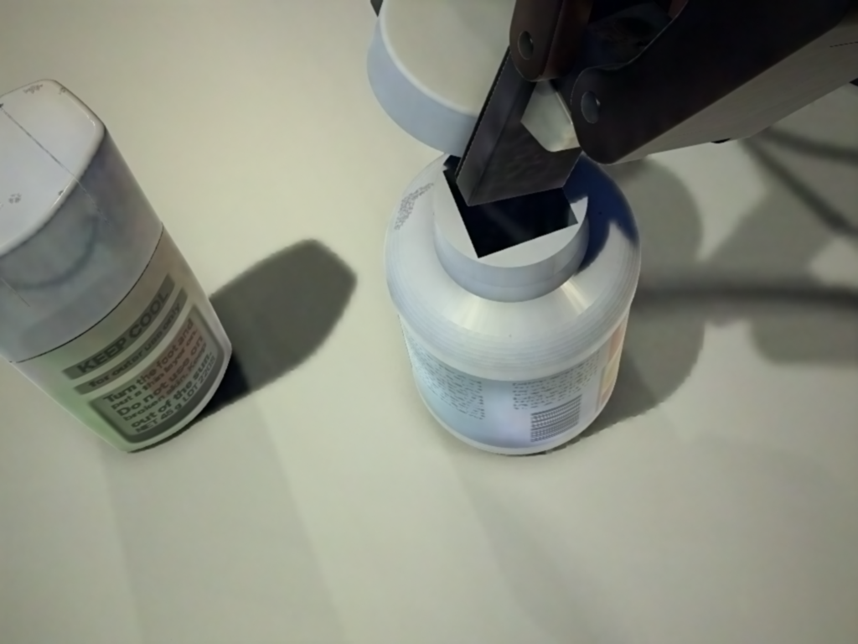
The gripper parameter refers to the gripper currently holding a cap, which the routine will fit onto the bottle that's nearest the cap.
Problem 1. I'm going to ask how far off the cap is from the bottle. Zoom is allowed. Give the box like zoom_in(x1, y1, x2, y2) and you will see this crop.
zoom_in(270, 0, 660, 390)
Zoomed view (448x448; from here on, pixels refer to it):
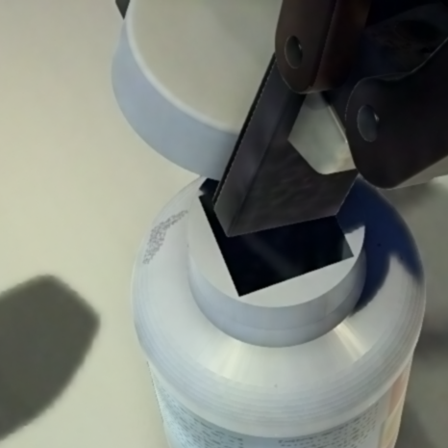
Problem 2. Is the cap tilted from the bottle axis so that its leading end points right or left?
left
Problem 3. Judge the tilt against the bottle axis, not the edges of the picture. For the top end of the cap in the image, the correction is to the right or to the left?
left
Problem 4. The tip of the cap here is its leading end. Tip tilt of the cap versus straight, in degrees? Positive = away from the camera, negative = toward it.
-8.1°
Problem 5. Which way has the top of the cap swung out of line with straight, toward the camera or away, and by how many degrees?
Away from the camera, 8.1°
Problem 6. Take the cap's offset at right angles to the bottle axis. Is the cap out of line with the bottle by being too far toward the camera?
No
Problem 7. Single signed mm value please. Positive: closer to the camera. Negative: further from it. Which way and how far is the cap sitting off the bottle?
-18
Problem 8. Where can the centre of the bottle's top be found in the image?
(274, 225)
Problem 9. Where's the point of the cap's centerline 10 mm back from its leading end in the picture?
(241, 49)
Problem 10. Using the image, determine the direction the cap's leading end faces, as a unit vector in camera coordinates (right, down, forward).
[-0.25, 0.50, 0.83]
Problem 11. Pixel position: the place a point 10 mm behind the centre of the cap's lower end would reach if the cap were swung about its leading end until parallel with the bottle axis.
(222, 55)
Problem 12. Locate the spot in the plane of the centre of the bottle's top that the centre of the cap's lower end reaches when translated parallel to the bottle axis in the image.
(229, 138)
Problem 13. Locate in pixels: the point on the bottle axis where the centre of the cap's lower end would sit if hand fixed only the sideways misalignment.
(273, 181)
